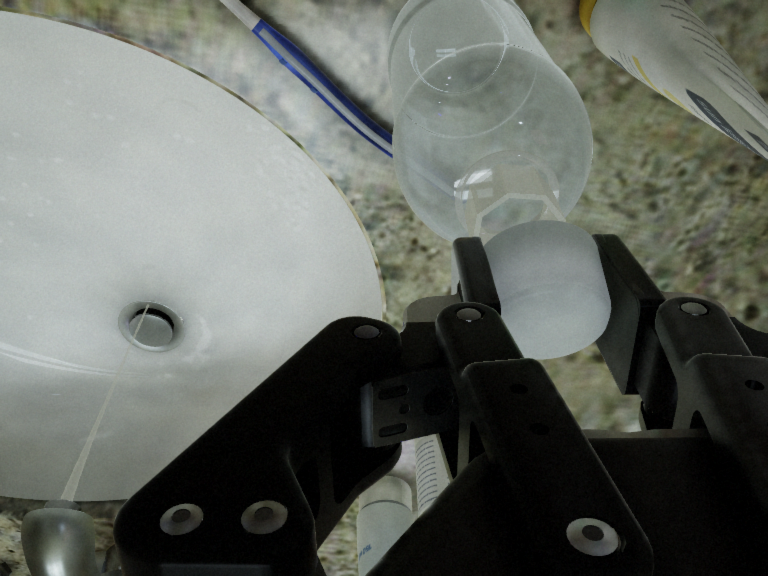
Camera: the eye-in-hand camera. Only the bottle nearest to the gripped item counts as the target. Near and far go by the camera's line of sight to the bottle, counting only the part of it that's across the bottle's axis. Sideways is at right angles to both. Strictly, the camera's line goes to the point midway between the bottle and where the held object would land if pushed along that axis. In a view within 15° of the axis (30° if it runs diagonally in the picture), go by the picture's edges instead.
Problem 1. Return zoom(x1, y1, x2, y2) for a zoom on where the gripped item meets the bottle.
zoom(410, 140, 640, 370)
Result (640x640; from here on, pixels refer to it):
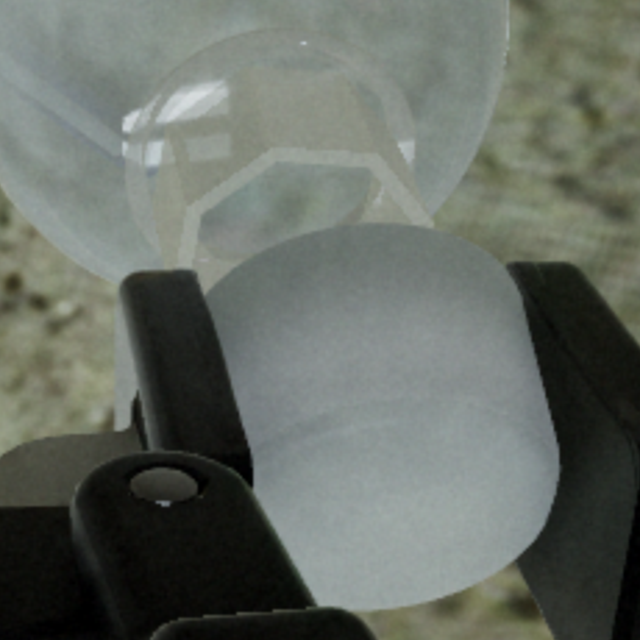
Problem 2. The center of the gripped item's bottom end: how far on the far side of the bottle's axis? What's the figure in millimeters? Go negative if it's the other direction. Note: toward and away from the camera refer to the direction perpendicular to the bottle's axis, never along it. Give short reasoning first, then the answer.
Leading end at (349, 341), bottle at (301, 261)
Gap along the axis ≈ 10.0 mm
Pushed straight on, it lands at (329, 280)
Its miss has a component of 27.3 px to the far side
Scale that way ≈ 9.39 px/mm
Offset = 27.3 / 9.39 = 2.9 mm
=> 2.9
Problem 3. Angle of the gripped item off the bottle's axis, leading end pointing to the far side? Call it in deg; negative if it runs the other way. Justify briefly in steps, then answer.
If it were straight, the gripped item would be seen about 35° from end-on
It's seen about 49° from end-on
Its tail end leans 49 - 35 = 14° to the far side, so its leading end points to the near side
=> -14
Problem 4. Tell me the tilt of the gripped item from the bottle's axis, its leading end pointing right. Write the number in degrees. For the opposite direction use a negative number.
5
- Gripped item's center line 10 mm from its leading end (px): (366, 432)
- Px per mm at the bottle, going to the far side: 9.5
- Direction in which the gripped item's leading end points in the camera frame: [0.00, -0.77, 0.64]
